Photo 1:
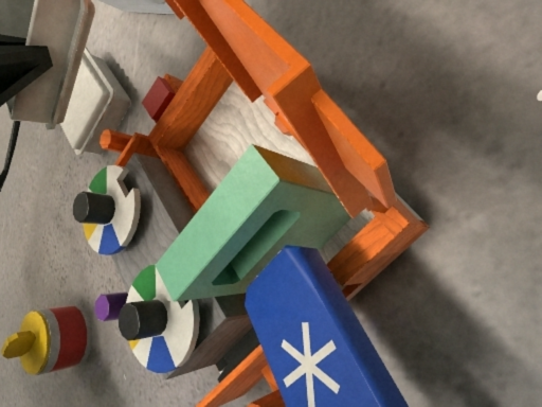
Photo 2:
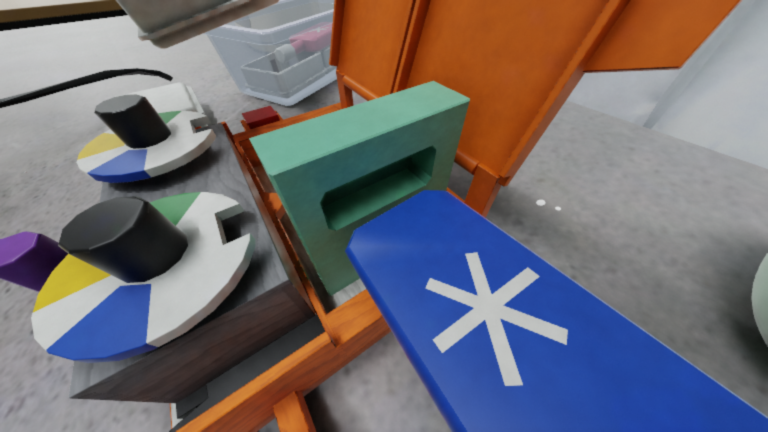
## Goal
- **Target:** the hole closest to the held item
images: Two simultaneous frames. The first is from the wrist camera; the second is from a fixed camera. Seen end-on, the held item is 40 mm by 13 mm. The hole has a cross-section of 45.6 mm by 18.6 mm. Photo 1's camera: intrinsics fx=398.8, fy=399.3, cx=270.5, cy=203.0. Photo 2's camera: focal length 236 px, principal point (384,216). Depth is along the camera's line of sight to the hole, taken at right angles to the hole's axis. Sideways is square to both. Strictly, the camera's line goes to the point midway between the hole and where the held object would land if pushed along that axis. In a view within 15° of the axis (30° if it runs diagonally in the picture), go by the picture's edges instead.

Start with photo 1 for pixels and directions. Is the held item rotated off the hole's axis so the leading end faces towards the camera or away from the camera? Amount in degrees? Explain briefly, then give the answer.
If it were straight, the held item would be seen about 69° from end-on
It's seen about 64° from end-on
Its tail end leans 69 - 64 = 5° towards the camera, so its leading end points away from the camera
Answer: away, 5°

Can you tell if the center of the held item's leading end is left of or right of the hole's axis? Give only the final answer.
right

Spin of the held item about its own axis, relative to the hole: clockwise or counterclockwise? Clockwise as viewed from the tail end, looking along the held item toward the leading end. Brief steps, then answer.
Across its leading end, its midline runs from (253,288) to (295,243)
Matched to the hole, that would run from (250,288) to (298,243)
So it's rolled about 7° counterclockwise
Answer: counterclockwise

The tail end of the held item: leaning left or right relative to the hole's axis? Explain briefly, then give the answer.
Leading end at (273,266)
50 mm back along its center line: (331,384)
If it were straight, that would be at (347,375)
The difference has a component of 18.4 px left
At about 2.86 px/mm, that's 18.4 / 2.86 = 6.4 mm
Its tail end leans asin(6.4 / 50) = 7° that way, so its leading end points right
Answer: left

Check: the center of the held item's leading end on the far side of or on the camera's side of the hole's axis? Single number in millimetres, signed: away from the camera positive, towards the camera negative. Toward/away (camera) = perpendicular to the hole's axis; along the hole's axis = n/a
+7.8
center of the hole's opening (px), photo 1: (255,249)
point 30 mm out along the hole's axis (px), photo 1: (296,310)
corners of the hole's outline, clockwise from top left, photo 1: (277,208), (303,212), (237,283), (208,286)
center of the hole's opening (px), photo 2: (384,188)
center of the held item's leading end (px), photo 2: (392,218)
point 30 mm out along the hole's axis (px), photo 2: (444,248)
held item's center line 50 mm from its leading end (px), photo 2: (514,349)
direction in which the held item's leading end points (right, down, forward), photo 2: [-0.50, -0.55, 0.67]
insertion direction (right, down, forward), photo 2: [-0.56, -0.63, 0.54]
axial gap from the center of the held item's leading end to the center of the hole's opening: 7.5 mm
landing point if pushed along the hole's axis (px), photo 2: (380,205)
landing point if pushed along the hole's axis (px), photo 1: (264,252)
